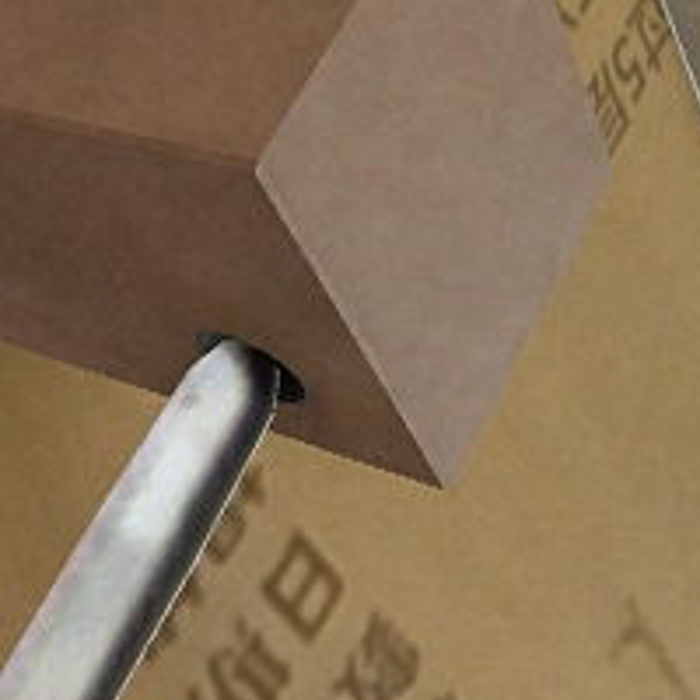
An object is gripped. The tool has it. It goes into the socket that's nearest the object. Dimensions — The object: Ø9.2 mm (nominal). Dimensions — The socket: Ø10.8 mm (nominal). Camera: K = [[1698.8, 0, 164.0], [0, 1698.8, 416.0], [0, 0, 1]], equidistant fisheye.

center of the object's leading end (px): (252, 355)
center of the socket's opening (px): (252, 368)
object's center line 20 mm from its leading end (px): (140, 547)
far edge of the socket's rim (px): (243, 384)
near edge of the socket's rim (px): (263, 351)
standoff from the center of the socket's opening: 1.5 mm
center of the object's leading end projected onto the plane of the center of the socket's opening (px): (261, 341)
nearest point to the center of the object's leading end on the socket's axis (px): (244, 382)
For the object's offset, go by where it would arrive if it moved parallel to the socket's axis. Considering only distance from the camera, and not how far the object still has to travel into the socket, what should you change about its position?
Move it farther from the camera
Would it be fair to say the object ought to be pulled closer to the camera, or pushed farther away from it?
pushed
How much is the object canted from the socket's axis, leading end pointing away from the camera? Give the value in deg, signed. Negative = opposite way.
1
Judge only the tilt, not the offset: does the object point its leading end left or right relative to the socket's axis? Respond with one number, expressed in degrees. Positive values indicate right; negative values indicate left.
0
